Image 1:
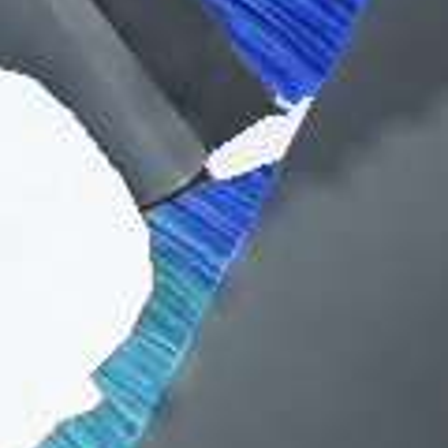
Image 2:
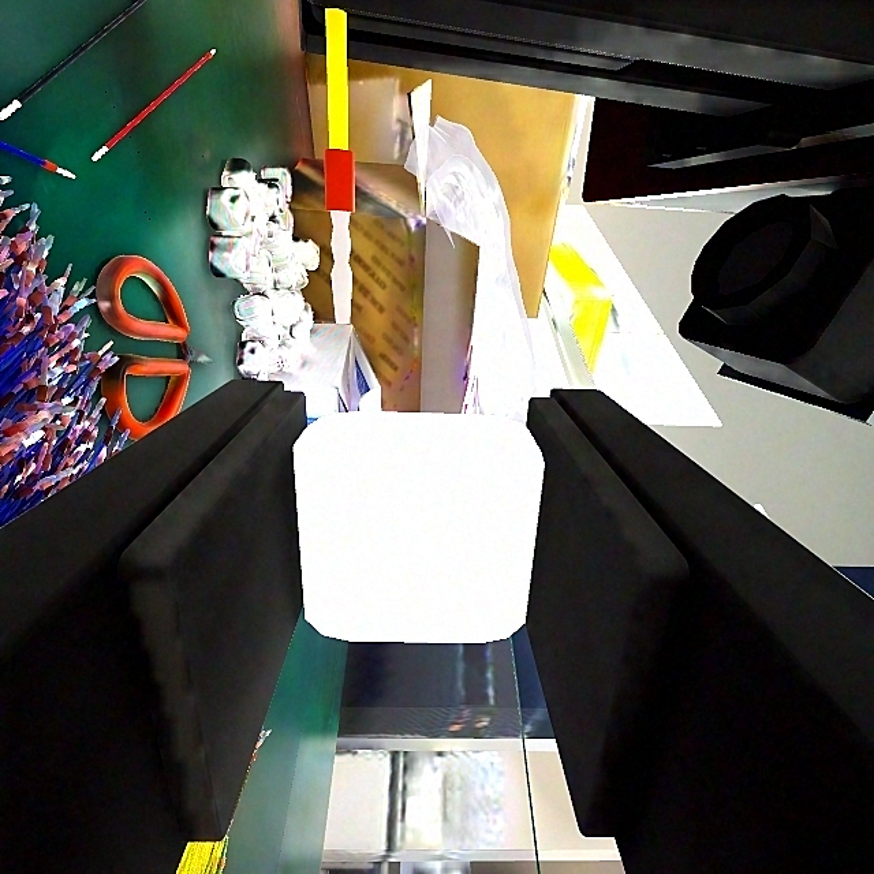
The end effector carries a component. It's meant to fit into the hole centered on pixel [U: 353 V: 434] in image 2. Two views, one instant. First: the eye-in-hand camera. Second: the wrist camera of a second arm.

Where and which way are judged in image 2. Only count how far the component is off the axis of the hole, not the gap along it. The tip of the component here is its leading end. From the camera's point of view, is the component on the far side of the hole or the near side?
The far side

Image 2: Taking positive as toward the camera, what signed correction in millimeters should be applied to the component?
+3.3 mm

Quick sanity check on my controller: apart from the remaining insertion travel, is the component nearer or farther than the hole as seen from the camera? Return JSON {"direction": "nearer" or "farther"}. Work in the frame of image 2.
{"direction": "farther"}

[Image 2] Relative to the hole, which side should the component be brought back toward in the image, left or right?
Right

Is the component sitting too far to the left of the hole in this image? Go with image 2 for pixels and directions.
Yes
